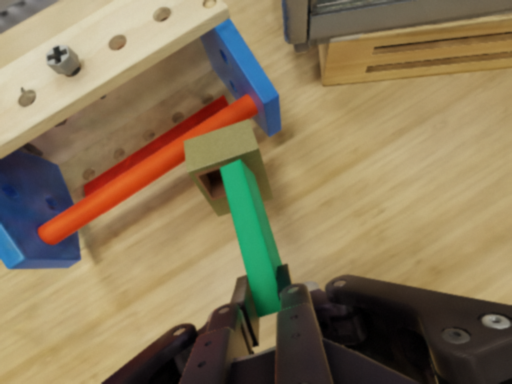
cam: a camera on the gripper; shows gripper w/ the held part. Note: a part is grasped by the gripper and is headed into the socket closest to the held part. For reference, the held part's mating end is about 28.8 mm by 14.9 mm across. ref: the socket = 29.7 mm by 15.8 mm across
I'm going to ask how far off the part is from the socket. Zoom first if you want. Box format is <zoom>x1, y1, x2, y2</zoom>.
<zoom>100, 70, 360, 330</zoom>
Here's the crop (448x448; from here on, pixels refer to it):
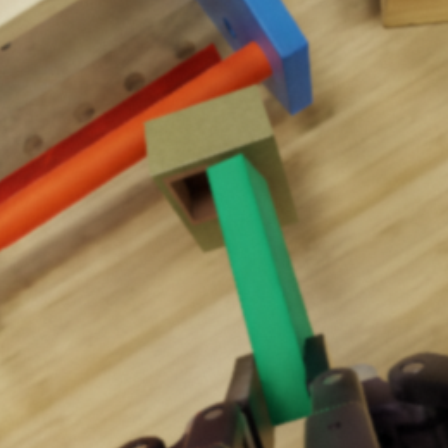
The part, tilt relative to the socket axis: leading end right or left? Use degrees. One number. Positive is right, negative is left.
-1.8
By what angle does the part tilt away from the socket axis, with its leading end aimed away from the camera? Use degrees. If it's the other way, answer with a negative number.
-13.9
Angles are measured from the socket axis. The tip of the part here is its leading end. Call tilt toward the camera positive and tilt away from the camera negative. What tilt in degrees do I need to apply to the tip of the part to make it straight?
-13.9°
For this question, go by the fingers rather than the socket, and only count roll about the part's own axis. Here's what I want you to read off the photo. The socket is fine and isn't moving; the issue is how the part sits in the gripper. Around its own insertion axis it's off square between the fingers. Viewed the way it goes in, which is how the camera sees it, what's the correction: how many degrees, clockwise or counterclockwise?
9.0 degrees clockwise
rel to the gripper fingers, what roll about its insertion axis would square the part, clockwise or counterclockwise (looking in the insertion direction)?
clockwise
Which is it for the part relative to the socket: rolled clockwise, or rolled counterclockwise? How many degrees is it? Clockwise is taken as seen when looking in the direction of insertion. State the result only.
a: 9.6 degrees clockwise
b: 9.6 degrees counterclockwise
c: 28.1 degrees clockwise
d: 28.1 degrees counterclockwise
b
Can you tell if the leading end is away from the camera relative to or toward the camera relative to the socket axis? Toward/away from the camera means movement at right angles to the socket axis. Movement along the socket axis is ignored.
Toward
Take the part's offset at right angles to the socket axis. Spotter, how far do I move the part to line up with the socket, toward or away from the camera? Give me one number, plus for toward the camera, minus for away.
-18.7 mm
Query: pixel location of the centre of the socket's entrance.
[199, 197]
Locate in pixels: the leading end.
[237, 174]
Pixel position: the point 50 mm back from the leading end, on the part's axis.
[272, 296]
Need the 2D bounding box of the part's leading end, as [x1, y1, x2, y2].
[205, 152, 266, 193]
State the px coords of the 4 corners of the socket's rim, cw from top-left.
[169, 182], [205, 170], [226, 210], [194, 220]
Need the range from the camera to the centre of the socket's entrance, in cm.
20.0 cm
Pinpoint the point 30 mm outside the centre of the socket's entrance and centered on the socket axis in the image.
[210, 255]
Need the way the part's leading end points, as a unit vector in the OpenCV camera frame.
[-0.27, -0.89, 0.37]
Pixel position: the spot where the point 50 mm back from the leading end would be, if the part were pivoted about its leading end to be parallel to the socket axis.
[267, 285]
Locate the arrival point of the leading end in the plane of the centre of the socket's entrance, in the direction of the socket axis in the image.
[233, 159]
